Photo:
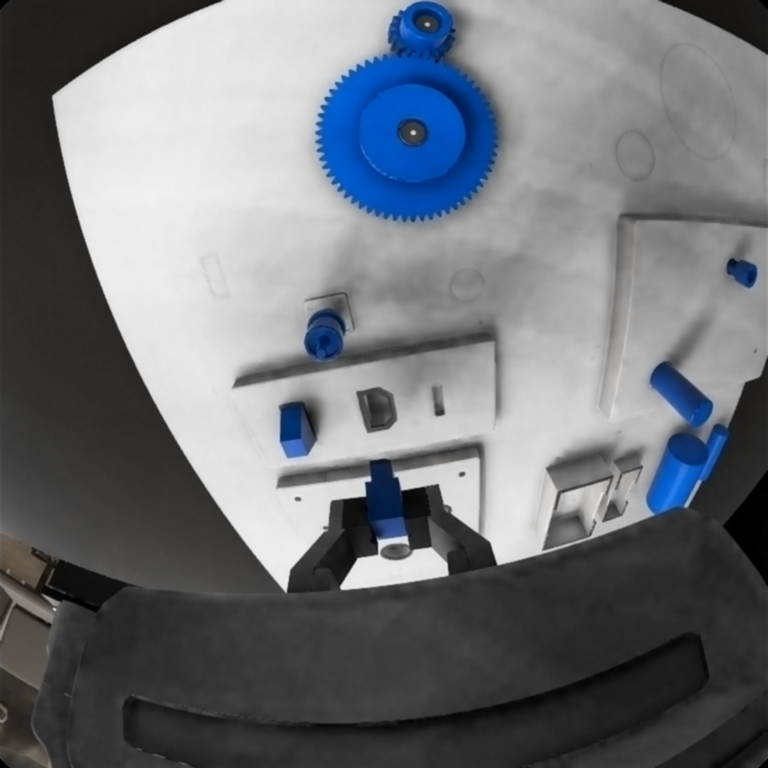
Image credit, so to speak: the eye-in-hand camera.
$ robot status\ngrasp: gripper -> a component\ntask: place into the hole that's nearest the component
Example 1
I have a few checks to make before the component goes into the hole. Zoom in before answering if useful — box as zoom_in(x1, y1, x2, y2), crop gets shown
zoom_in(270, 360, 510, 600)
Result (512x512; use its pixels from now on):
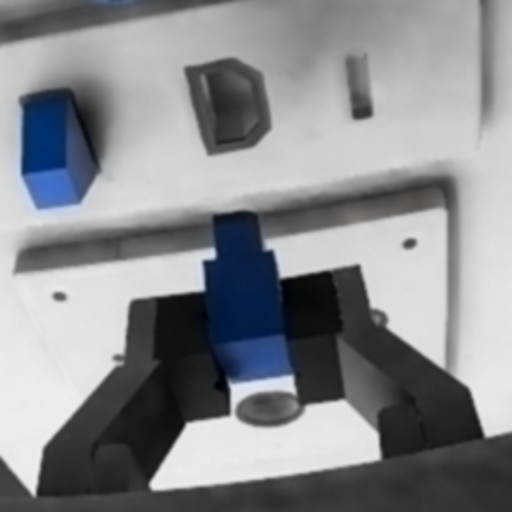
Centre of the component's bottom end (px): (241, 233)
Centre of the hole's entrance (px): (231, 107)
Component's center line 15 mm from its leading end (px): (249, 304)
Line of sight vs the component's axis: 60.4°
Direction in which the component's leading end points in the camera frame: [-0.10, -0.73, 0.68]
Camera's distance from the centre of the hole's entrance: 16.4 cm
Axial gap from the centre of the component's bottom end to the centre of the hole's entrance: 27.4 mm
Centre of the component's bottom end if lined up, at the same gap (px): (237, 196)
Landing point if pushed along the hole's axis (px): (234, 142)
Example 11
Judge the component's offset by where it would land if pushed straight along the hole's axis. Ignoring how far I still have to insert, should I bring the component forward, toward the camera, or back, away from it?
I should bring it forward.
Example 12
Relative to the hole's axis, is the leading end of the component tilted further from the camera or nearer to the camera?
Nearer
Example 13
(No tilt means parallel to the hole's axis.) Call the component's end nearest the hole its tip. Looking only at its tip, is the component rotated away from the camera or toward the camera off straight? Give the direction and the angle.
Toward the camera, 14.9°
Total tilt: 15.1°
